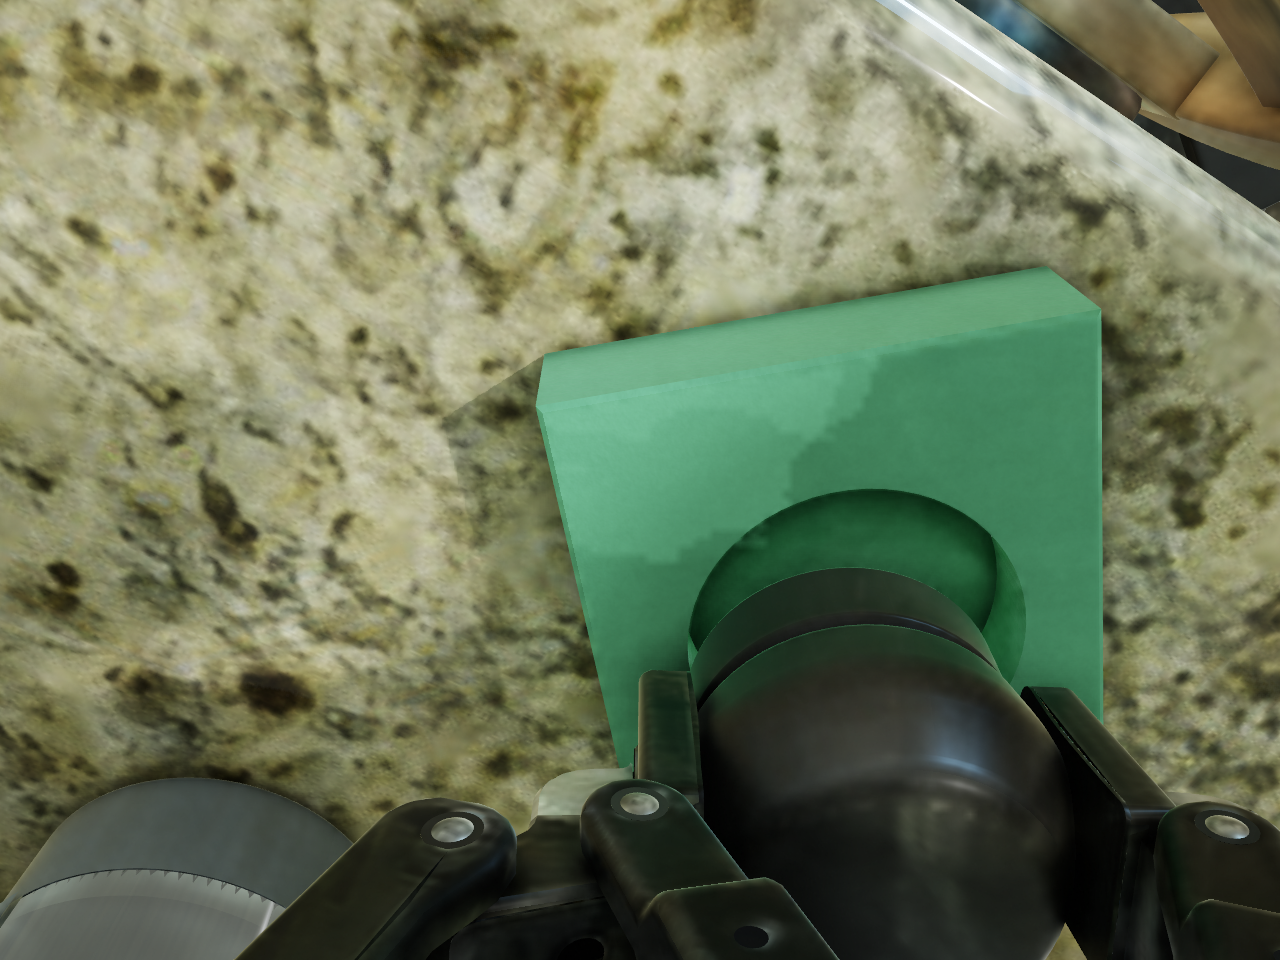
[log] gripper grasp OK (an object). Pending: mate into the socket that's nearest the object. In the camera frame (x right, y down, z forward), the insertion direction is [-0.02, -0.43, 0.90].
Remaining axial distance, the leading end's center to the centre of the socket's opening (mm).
9 mm

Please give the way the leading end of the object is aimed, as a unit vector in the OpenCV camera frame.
[0.01, -0.43, 0.90]

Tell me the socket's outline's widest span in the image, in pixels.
341 px

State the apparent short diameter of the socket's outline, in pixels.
283 px

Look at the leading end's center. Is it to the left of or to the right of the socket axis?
left

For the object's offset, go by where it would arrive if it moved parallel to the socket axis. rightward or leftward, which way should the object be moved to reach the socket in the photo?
rightward

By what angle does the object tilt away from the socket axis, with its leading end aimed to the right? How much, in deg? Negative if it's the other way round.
2

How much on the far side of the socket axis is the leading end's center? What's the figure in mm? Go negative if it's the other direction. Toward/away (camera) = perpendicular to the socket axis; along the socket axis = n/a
3

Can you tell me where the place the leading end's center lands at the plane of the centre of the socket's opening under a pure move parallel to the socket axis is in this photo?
(829, 666)

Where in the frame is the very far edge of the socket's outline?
(896, 770)

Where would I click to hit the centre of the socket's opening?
(856, 642)

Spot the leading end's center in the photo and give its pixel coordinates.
(839, 700)
